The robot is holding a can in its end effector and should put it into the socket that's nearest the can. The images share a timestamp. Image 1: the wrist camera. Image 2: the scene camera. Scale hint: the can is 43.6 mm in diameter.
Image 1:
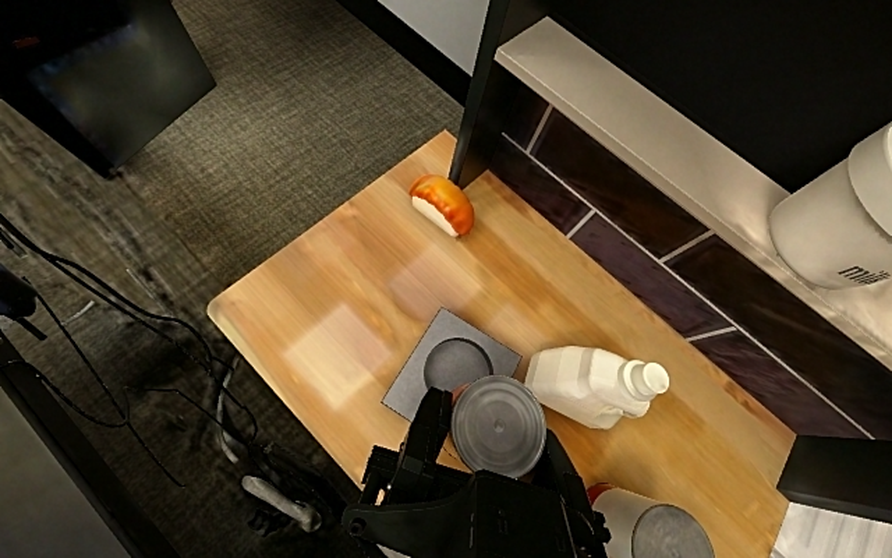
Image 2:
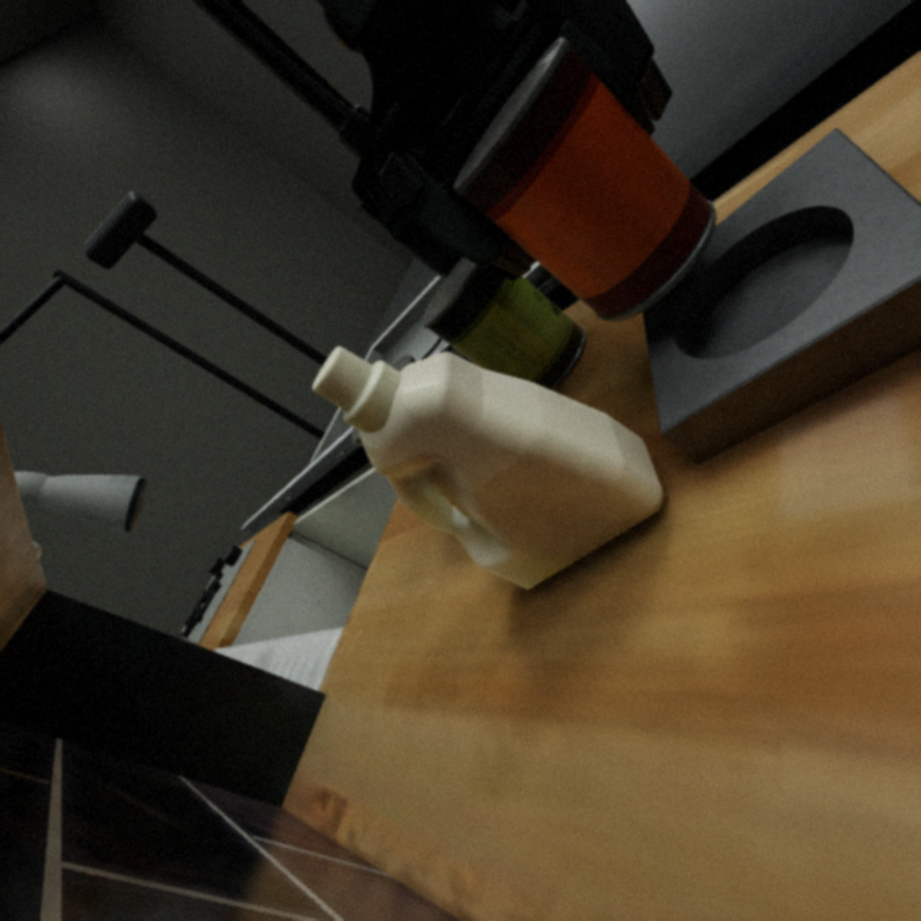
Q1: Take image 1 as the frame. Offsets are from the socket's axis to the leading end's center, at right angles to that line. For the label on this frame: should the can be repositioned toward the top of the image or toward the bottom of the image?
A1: Top

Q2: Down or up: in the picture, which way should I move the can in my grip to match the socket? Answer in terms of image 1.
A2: up

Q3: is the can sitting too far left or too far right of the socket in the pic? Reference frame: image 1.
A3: too far right

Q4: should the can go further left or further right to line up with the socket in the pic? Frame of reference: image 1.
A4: further left
